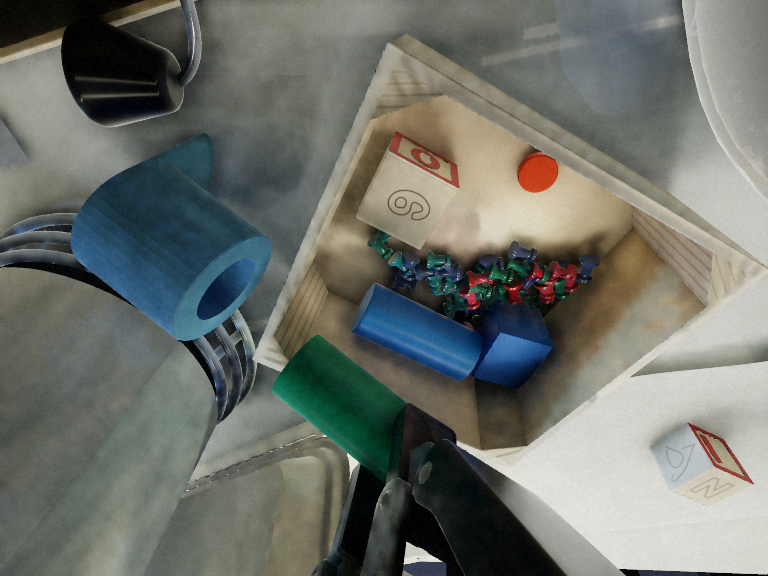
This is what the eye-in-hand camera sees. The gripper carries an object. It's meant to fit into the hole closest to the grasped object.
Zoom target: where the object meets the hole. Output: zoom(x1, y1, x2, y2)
zoom(90, 170, 410, 490)
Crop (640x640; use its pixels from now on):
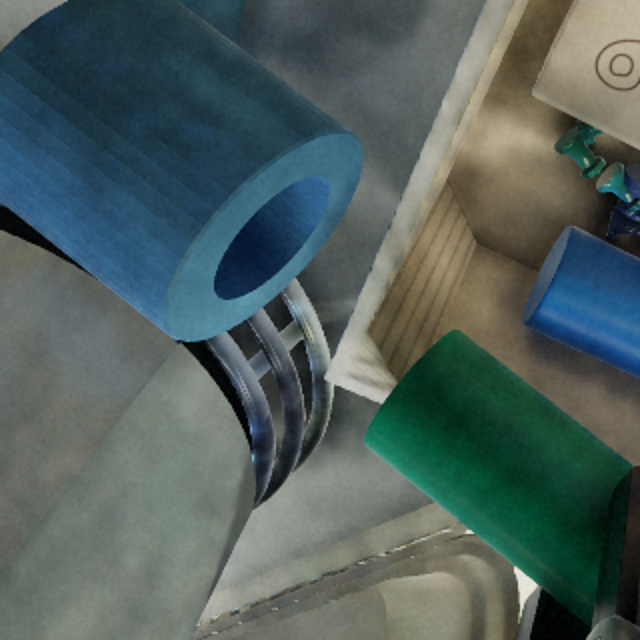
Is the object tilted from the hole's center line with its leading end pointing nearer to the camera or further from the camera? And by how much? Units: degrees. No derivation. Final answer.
1° further
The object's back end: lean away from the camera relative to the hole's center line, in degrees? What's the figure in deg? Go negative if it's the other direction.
-1
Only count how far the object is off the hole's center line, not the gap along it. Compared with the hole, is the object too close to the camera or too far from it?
Too far
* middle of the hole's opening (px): (275, 238)
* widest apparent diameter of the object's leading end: 149 px
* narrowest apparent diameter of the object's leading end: 22 px
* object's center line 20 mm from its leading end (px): (492, 448)
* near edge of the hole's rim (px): (251, 217)
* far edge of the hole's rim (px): (294, 255)
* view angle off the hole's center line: 69°
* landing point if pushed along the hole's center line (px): (259, 265)
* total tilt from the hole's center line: 1°
